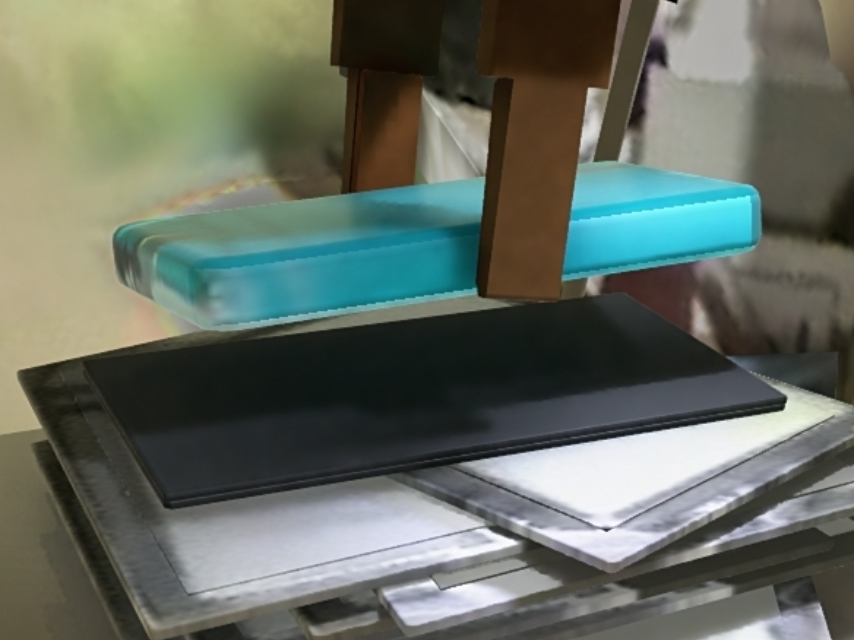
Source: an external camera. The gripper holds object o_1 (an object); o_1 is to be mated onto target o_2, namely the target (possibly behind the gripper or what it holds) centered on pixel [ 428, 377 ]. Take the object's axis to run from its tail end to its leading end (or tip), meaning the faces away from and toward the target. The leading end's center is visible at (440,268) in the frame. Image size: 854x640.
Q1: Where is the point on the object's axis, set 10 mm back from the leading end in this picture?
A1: (435,214)
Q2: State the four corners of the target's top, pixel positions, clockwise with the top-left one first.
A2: (78,359), (624,289), (792,395), (162,495)
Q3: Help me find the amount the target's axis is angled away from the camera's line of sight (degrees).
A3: 69.6°
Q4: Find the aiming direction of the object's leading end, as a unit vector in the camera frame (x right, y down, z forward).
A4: [0.08, 0.96, 0.27]
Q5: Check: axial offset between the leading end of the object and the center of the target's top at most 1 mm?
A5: no
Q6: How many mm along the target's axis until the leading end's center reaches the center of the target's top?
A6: 17 mm
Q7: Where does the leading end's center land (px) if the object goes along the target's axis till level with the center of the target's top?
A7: (441,356)
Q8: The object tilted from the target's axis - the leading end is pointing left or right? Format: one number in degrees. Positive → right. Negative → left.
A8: +4.7
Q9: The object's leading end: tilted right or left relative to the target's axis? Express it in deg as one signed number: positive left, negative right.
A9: -4.7
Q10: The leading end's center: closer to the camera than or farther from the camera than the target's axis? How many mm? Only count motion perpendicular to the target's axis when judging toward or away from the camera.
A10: farther, 11 mm
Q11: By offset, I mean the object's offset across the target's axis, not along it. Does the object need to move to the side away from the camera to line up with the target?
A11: No
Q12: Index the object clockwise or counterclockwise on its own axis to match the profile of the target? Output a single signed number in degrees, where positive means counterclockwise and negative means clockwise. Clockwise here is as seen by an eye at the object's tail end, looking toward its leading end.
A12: -0.3
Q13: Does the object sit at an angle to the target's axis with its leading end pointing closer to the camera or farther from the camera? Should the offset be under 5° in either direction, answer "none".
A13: closer
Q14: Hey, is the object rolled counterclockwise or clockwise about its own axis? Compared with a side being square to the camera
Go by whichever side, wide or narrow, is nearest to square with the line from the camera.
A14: counterclockwise
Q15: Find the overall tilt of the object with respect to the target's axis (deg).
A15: 9.2°
